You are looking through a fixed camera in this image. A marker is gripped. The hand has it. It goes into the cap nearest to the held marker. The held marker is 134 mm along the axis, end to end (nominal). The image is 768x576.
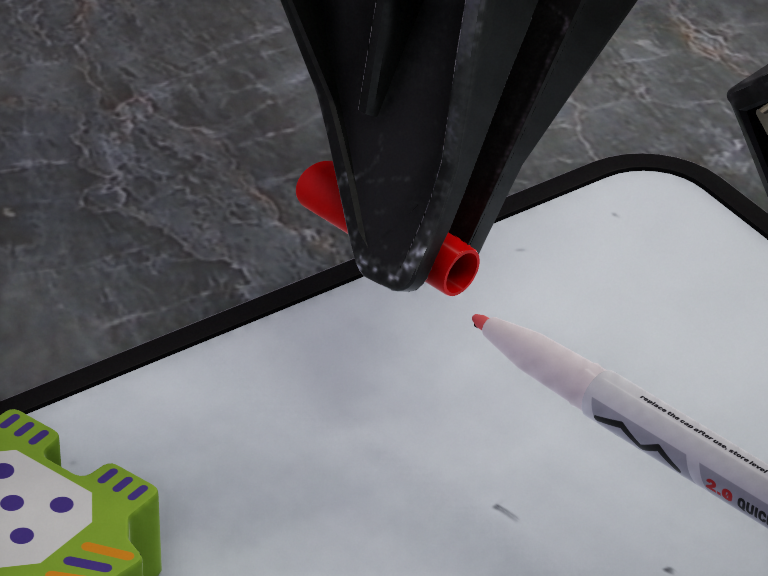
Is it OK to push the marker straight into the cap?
No. Shift the marker 6.0 mm up in the image and 3.1 mm closer to the camera. Then slide it straight in.
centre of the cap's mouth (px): (461, 273)
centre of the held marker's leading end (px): (473, 316)
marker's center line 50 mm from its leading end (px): (668, 435)
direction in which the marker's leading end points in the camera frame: [-0.71, -0.44, 0.55]
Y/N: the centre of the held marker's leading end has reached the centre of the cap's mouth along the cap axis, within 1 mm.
no
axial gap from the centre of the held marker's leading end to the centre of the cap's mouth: 5.7 mm
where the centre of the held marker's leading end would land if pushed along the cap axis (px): (452, 303)
